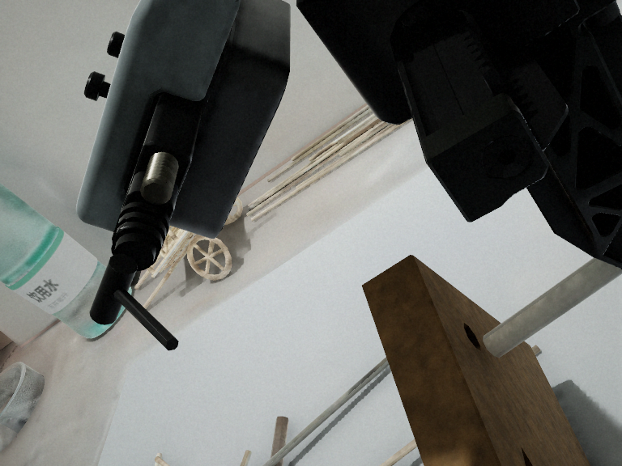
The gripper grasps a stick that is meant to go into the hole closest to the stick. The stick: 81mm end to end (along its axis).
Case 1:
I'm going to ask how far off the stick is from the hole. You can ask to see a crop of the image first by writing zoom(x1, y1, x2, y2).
zoom(420, 250, 610, 440)
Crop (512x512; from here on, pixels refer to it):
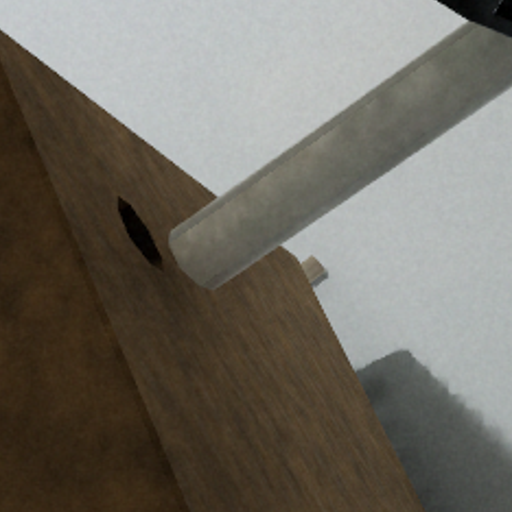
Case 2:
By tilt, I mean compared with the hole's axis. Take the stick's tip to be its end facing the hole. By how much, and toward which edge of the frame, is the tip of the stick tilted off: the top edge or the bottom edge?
6° toward the bottom edge
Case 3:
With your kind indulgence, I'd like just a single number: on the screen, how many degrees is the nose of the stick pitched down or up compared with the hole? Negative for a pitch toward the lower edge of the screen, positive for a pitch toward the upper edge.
-6°
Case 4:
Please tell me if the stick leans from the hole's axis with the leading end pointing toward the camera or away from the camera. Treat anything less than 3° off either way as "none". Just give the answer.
away
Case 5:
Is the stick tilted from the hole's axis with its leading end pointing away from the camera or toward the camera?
away
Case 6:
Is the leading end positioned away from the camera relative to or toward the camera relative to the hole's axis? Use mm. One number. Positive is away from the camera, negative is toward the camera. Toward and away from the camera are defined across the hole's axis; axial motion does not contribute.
+1
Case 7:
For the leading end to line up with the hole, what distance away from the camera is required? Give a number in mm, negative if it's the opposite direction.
-1
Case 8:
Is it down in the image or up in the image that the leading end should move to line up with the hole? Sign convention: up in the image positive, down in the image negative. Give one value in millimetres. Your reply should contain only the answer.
+5
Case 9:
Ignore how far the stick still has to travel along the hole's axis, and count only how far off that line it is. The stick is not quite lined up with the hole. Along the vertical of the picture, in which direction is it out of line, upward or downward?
Downward
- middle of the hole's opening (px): (139, 233)
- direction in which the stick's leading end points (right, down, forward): [-0.64, 0.61, 0.46]
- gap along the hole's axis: 3 mm
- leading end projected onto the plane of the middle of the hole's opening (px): (167, 273)
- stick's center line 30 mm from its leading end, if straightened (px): (461, 114)
